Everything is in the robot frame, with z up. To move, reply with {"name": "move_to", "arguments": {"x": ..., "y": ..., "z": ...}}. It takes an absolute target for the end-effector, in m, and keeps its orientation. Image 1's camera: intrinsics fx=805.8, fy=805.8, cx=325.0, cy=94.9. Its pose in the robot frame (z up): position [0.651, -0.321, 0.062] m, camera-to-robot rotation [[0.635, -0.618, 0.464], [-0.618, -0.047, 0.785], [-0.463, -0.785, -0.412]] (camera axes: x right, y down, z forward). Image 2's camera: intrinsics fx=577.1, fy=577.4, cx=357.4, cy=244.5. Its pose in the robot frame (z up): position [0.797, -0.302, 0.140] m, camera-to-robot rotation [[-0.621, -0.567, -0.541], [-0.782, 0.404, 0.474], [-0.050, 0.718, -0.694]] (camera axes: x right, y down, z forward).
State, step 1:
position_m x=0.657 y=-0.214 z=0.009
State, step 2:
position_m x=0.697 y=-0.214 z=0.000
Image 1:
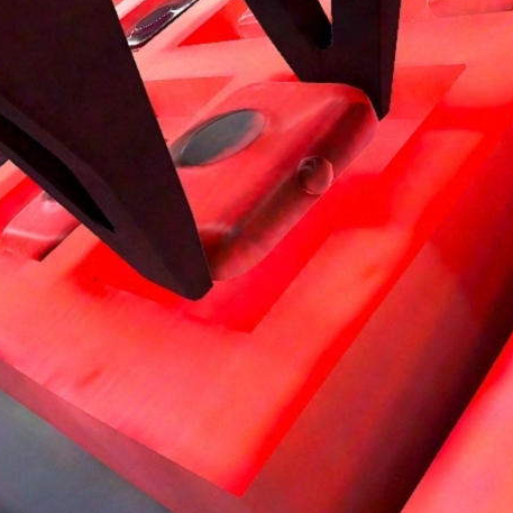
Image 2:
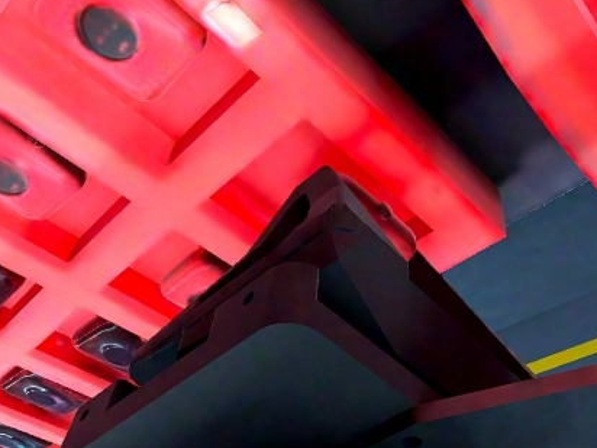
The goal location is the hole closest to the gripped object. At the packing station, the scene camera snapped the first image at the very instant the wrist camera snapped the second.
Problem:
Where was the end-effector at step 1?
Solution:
x=0.657 y=-0.214 z=0.009

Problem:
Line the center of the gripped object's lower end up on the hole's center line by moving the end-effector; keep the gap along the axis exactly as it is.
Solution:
{"name": "move_to", "arguments": {"x": 0.704, "y": -0.210, "z": 0.000}}
